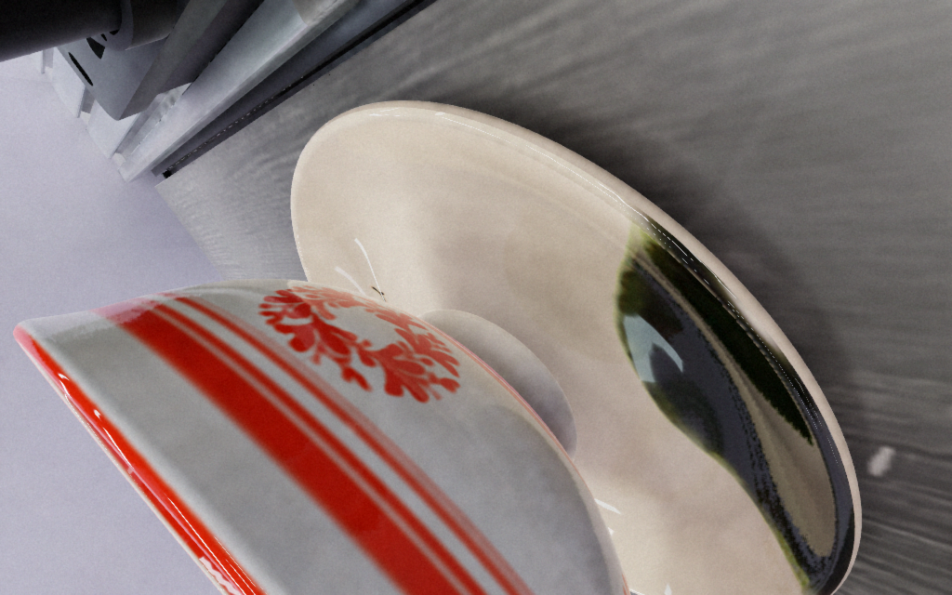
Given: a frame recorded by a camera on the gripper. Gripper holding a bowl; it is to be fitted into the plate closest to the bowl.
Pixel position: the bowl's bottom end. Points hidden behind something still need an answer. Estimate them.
(486, 393)

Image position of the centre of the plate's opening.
(490, 400)

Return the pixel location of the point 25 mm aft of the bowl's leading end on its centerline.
(416, 471)

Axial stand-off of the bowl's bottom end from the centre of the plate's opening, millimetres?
4.3 mm

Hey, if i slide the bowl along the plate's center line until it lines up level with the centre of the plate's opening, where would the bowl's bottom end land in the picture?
(497, 381)

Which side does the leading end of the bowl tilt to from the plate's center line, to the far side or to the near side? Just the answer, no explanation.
Far side

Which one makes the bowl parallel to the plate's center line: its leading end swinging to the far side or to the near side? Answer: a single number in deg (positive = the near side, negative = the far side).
+8

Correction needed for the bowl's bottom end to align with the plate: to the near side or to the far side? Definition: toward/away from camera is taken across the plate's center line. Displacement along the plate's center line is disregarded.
Far side
